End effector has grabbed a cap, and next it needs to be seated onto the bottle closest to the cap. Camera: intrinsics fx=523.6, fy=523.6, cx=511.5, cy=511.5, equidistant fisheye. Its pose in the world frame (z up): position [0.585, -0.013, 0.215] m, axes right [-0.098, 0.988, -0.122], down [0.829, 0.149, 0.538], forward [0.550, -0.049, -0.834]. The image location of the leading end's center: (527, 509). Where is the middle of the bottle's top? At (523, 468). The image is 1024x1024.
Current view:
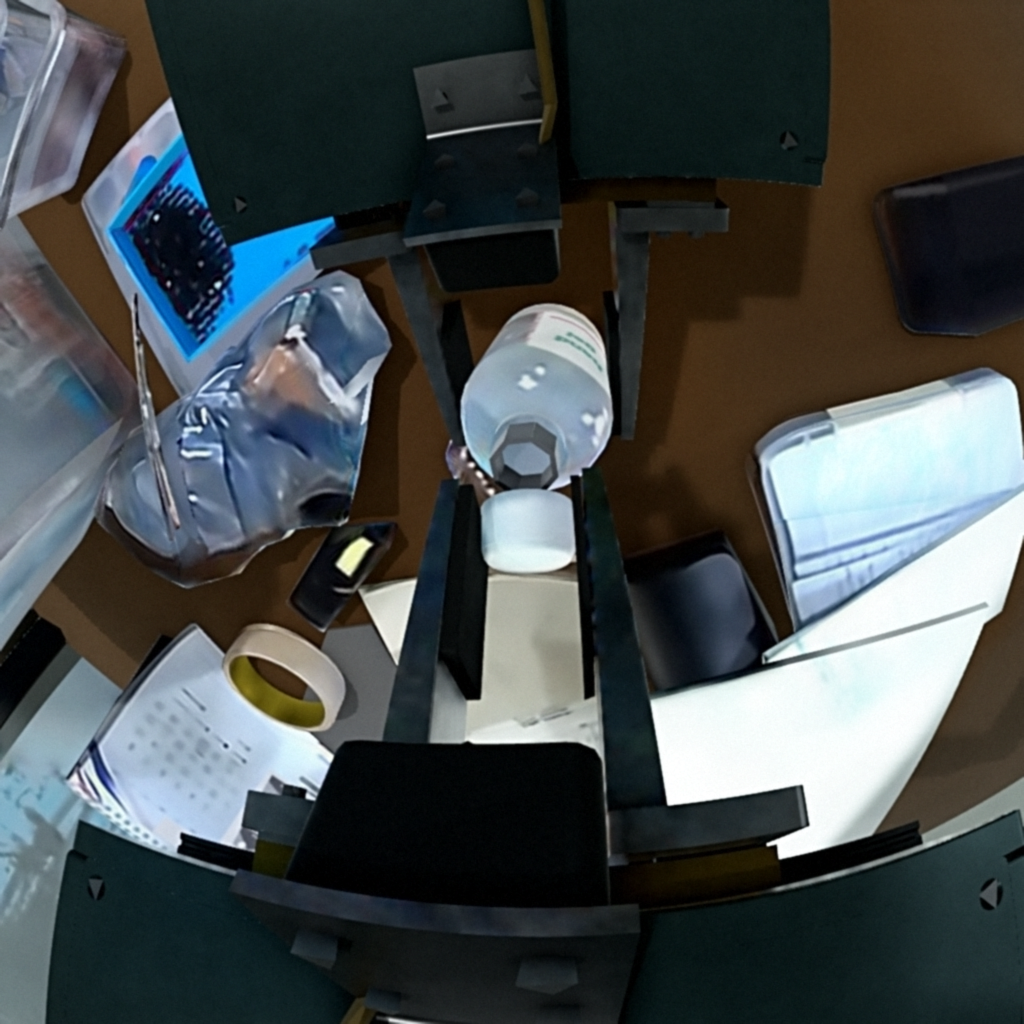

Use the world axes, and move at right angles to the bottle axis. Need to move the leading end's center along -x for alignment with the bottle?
Yes
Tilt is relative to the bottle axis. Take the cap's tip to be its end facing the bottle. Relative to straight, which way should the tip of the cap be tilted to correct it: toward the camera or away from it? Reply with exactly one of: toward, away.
away
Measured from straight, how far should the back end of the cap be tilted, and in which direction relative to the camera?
33°, toward the camera
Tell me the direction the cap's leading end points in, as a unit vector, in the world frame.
[-0.54, -0.17, -0.83]
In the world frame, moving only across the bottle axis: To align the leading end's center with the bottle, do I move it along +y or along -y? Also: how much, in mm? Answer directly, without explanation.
2 mm -y
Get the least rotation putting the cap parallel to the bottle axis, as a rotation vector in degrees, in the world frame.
[10, -33, 0]
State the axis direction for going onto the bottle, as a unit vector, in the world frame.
[0.00, 0.00, -1.00]
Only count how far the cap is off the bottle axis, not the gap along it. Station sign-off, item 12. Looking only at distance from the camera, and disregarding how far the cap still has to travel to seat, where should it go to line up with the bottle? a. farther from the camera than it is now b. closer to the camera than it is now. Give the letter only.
b
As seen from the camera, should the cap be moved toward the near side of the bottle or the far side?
near
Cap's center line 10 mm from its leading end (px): (528, 549)
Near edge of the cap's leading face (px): (538, 489)
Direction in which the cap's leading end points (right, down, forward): [-0.01, -0.92, 0.40]
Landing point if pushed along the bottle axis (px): (530, 494)
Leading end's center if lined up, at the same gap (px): (520, 482)
